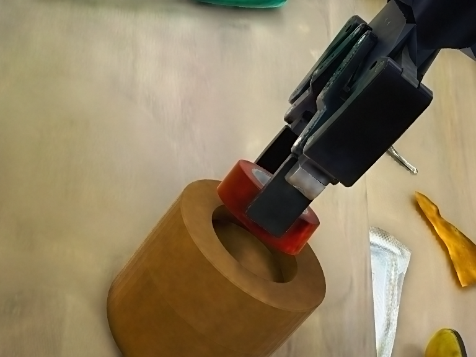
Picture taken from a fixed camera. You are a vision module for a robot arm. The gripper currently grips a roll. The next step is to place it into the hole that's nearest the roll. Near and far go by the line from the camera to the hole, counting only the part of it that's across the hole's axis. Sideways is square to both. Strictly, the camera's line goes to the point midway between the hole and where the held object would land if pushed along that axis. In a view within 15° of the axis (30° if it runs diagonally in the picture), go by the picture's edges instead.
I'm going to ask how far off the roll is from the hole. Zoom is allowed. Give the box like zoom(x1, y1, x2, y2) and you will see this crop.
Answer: zoom(160, 150, 340, 330)
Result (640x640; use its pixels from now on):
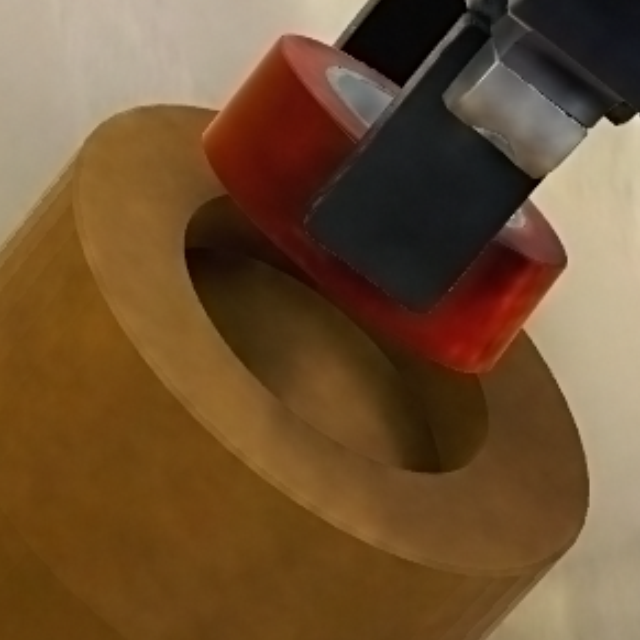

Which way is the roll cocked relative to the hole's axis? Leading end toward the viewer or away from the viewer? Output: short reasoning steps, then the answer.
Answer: If it were straight, the roll would be seen about 63° from end-on
It's seen about 78° from end-on
Its back end leans 78 - 63 = 15° away from the viewer, so its leading end points toward the viewer
So: toward

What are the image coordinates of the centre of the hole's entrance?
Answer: (338,329)

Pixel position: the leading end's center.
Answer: (345,251)

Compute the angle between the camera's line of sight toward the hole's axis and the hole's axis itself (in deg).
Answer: 62°

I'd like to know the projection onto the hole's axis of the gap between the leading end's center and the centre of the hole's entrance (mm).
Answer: 10.2 mm

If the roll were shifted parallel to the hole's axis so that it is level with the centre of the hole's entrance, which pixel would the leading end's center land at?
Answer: (303,300)

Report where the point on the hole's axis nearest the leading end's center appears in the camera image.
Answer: (380,281)
